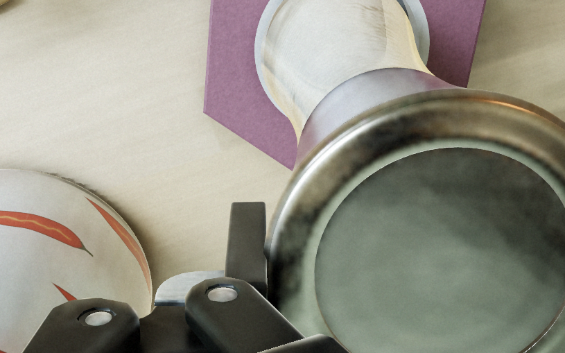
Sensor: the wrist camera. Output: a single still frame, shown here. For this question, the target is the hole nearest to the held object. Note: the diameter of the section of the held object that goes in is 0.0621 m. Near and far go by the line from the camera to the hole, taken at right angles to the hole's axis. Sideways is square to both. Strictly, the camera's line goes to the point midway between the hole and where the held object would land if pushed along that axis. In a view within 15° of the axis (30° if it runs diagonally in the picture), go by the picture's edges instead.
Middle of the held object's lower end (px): (337, 55)
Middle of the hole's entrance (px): (342, 50)
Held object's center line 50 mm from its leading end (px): (352, 85)
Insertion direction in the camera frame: [-0.02, -0.45, 0.89]
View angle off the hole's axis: 16°
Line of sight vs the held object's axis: 13°
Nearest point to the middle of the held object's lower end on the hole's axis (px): (343, 53)
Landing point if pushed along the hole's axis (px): (336, 53)
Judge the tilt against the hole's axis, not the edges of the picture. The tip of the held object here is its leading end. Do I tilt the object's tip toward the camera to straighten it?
Yes.
